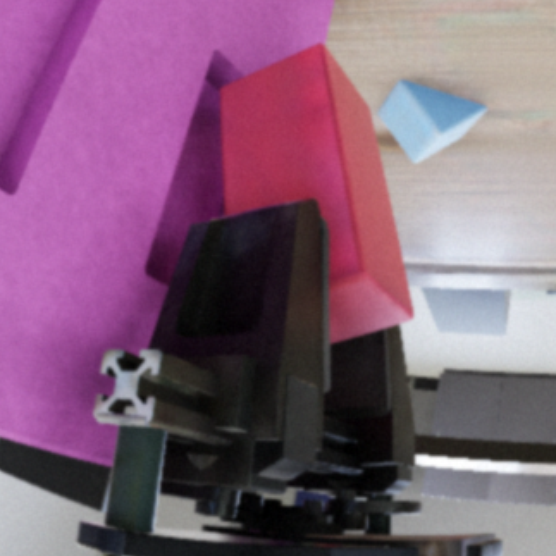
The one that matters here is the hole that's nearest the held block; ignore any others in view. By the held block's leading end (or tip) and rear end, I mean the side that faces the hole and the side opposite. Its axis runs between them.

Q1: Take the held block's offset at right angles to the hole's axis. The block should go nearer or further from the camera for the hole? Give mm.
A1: Further, 2 mm.
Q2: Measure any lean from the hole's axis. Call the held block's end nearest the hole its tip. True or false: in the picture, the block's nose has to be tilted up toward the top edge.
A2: True
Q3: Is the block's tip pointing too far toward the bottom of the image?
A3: Yes
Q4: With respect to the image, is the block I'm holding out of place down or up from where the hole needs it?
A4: down
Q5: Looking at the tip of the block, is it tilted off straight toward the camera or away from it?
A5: Toward
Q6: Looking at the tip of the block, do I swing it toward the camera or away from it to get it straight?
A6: Away
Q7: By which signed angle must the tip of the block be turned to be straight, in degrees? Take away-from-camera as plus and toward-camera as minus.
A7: +14°
